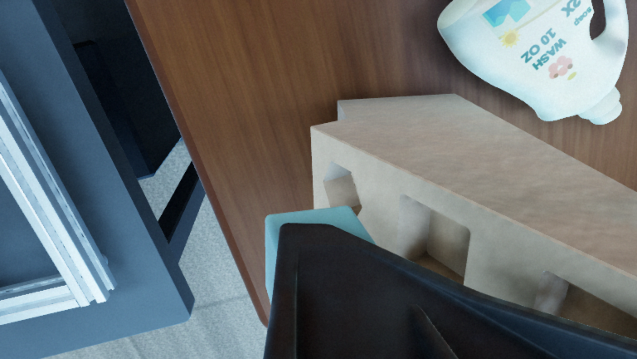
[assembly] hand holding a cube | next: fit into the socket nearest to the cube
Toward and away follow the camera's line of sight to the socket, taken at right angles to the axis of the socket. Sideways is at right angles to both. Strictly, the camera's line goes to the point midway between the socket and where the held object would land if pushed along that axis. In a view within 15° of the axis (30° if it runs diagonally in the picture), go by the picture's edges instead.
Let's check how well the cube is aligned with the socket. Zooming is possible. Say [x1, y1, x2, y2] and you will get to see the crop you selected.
[230, 9, 580, 359]
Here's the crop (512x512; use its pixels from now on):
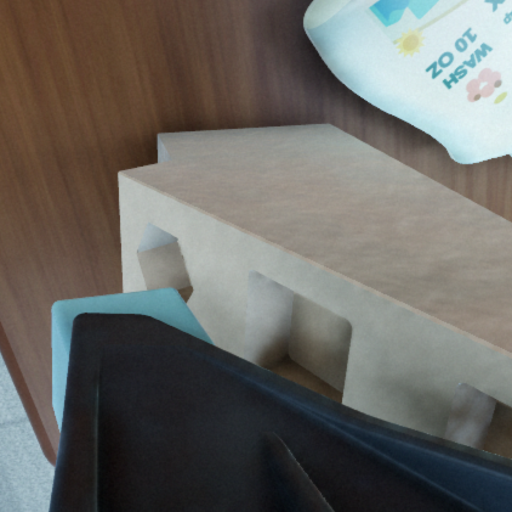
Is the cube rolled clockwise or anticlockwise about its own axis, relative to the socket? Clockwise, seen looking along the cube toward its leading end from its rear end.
Clockwise
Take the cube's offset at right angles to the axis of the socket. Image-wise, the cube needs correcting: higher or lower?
Lower
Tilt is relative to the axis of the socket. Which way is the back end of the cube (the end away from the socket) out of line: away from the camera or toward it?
Away from the camera
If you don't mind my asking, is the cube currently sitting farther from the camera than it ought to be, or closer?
closer
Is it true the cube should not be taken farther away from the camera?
No
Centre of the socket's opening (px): [290, 353]
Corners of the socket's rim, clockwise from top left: [248, 267], [353, 322], [335, 447], [242, 376]
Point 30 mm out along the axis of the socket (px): [165, 408]
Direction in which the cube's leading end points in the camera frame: [0.95, -0.09, 0.29]
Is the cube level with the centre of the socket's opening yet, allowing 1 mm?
No
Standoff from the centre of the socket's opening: 24.0 mm
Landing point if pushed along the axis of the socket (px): [292, 333]
